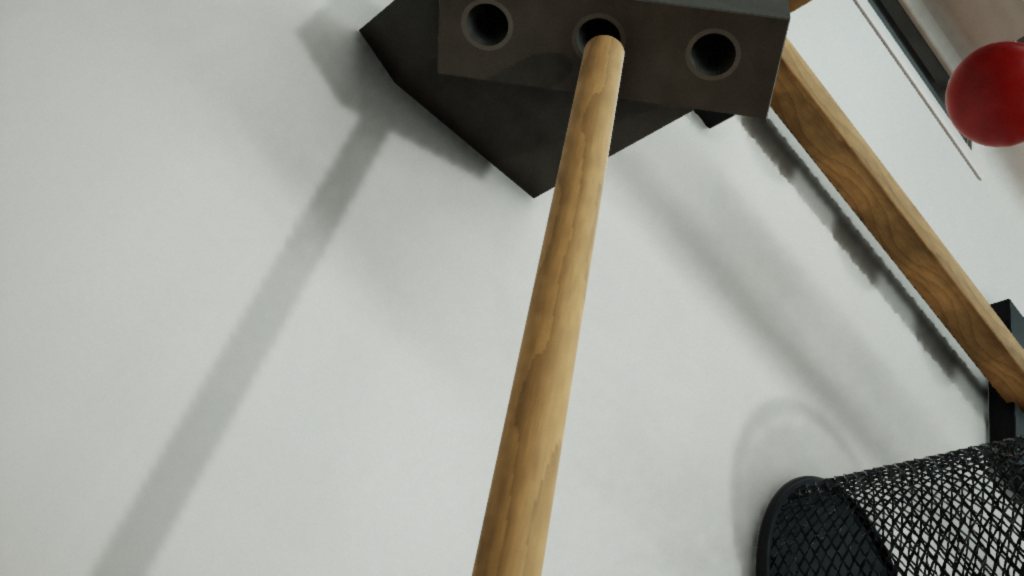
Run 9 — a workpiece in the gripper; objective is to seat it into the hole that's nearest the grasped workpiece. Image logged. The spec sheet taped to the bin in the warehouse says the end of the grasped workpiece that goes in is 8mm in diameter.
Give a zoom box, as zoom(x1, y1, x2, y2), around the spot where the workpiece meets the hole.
zoom(550, 0, 670, 120)
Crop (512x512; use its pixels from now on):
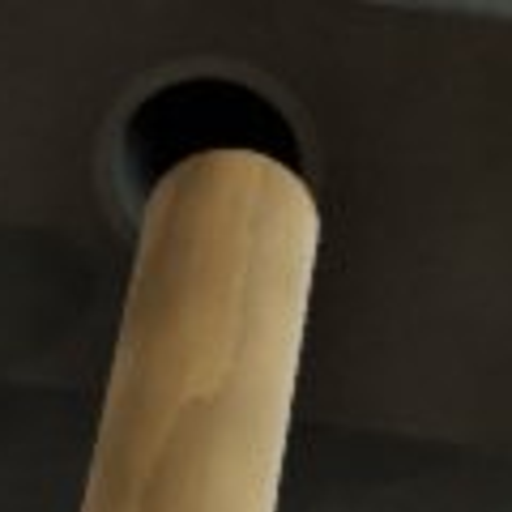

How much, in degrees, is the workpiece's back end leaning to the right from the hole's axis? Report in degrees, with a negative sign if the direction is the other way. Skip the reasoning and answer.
3

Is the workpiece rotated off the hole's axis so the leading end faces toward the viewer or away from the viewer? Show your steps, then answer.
If it were straight, the workpiece would be seen about 22° from end-on
It's seen about 31° from end-on
Its back end leans 31 - 22 = 9° away from the viewer, so its leading end points toward the viewer
Answer: Toward

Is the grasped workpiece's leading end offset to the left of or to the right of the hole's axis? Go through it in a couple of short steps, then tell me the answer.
Leading end at (233, 212), hole at (207, 169)
Gap along the axis ≈ 4.8 mm
Pushed straight in, it lands at (244, 175)
Its miss has a component of 36.9 px to the right
Scale that way ≈ 21.07 px/mm
Offset = 36.9 / 21.07 = 1.8 mm
Answer: Right
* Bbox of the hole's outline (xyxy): [114, 77, 301, 258]
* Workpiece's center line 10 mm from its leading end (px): (211, 329)
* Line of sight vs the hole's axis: 21 degrees
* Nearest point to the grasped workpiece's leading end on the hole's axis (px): (196, 206)
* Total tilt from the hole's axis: 10 degrees
